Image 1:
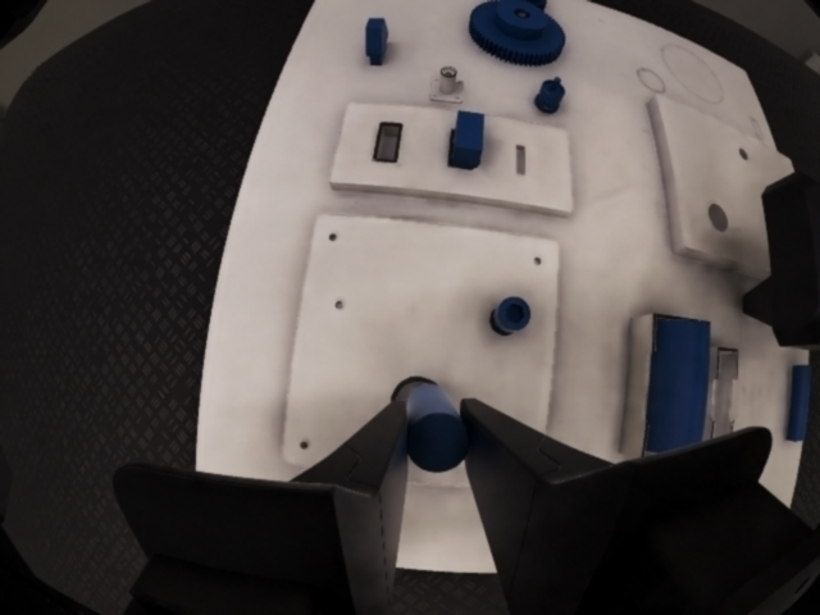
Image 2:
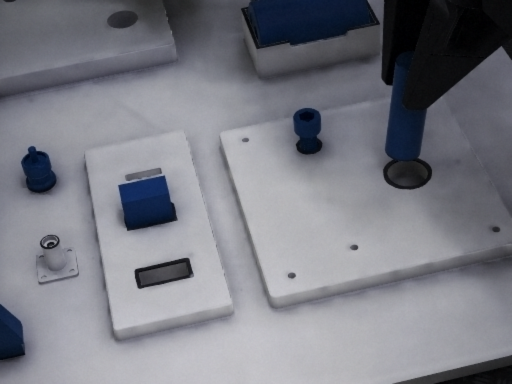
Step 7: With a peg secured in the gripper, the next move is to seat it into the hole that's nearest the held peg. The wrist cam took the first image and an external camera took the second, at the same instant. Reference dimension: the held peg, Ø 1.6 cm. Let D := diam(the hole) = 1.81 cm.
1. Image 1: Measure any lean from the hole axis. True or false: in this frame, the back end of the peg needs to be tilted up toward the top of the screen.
True
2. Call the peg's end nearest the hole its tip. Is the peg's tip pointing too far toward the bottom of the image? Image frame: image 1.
No
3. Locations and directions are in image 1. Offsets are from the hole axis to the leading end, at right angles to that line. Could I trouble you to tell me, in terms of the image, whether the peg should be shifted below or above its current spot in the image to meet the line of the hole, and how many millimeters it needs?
Below, 0.8 mm
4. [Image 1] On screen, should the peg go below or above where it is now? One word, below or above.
below
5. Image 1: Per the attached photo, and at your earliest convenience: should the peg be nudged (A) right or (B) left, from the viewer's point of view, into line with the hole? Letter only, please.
B
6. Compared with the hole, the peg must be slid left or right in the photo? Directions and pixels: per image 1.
Left
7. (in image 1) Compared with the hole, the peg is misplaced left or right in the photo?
Right
